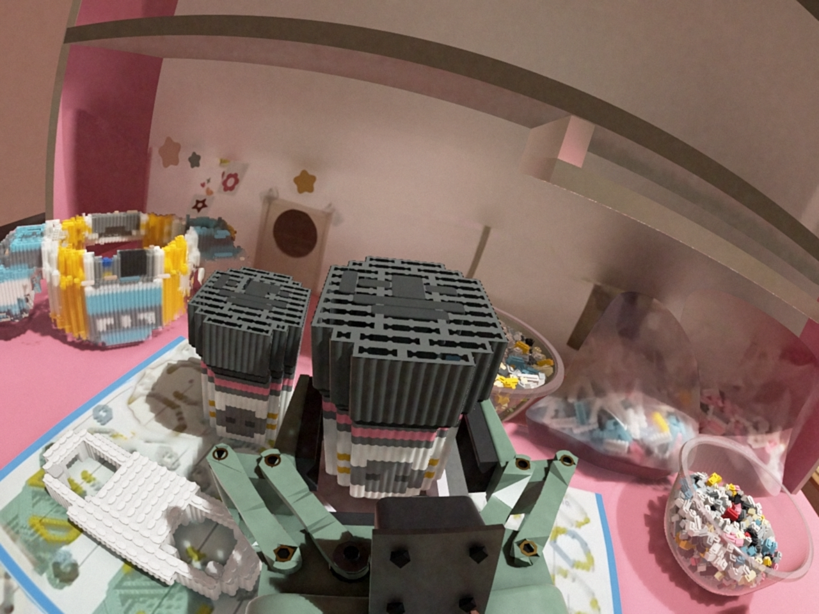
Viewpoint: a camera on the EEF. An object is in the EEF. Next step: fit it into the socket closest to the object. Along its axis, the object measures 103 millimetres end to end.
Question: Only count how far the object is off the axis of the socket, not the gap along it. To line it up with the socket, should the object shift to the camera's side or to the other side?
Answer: the camera's side

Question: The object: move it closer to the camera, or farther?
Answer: Closer

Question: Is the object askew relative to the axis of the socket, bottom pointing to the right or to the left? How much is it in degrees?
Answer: 7.6 degrees right

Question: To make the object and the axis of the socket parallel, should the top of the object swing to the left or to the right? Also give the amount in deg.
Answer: 7.6 degrees right

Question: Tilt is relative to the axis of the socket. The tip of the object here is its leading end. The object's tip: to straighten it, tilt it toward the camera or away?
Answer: Toward, by 5.2°.

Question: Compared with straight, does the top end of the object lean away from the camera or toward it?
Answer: toward
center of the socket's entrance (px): (379, 479)
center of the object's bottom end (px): (383, 460)
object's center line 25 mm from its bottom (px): (388, 429)
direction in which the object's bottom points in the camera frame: [-0.13, 0.88, 0.47]
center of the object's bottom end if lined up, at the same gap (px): (382, 472)
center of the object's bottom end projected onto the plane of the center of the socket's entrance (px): (381, 468)
